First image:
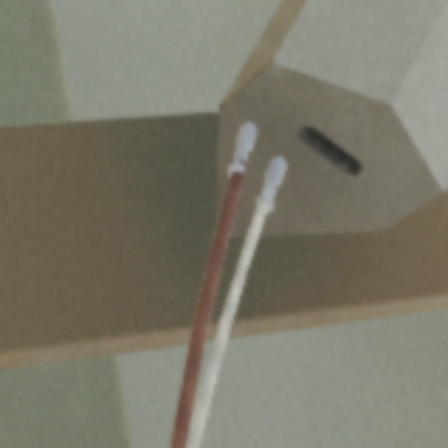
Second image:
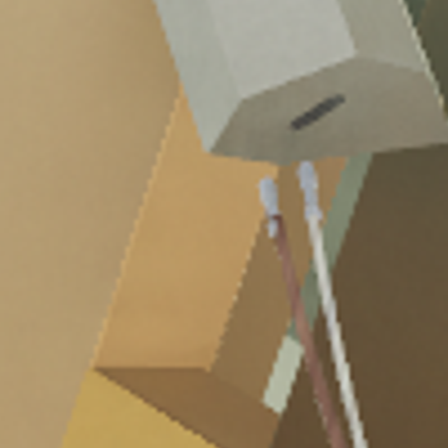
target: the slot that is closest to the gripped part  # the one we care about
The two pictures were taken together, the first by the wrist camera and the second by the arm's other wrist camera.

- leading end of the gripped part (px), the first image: (265, 142)
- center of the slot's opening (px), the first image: (329, 150)
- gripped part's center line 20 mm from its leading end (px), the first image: (226, 285)
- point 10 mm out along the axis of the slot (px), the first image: (287, 226)
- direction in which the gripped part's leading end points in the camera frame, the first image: [0.17, -0.73, 0.66]
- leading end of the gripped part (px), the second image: (284, 171)
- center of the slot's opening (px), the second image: (315, 113)
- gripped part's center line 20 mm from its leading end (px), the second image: (321, 323)
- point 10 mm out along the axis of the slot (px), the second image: (346, 197)
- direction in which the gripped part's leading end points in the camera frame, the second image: [-0.13, -0.76, 0.63]
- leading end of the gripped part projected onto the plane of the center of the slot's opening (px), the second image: (274, 140)
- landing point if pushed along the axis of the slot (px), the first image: (281, 114)

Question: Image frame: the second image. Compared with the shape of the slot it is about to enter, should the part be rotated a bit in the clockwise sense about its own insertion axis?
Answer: No

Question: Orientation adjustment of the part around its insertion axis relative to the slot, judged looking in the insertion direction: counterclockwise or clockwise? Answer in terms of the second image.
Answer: counterclockwise

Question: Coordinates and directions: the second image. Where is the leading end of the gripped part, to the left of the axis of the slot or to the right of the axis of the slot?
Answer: left

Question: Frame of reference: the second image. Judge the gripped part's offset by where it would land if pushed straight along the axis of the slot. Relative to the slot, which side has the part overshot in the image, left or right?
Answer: Left

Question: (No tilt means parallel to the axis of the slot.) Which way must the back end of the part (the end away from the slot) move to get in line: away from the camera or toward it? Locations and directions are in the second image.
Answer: Away from the camera

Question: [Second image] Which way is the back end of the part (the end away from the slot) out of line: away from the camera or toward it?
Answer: Toward it

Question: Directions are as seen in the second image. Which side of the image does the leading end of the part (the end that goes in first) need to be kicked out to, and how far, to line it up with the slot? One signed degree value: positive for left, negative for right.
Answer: 4°

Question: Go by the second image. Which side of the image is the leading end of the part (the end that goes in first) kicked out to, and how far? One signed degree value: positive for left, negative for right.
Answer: -4°

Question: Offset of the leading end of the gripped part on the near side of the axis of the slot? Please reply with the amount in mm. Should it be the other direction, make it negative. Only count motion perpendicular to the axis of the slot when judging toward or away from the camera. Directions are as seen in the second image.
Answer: -3
